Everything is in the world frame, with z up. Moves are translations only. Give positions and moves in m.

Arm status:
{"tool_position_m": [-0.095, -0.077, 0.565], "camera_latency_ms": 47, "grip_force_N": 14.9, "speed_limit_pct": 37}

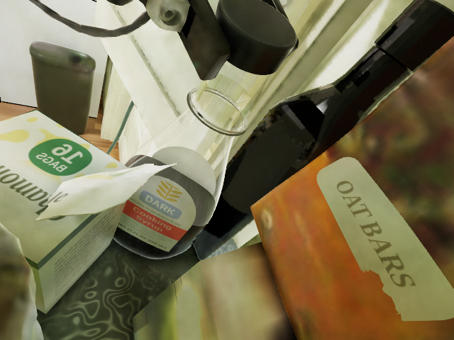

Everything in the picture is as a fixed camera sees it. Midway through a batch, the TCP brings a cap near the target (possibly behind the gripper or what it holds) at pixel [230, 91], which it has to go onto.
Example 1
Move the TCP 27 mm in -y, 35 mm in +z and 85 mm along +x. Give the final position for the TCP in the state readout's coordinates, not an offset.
[-0.010, -0.104, 0.600]
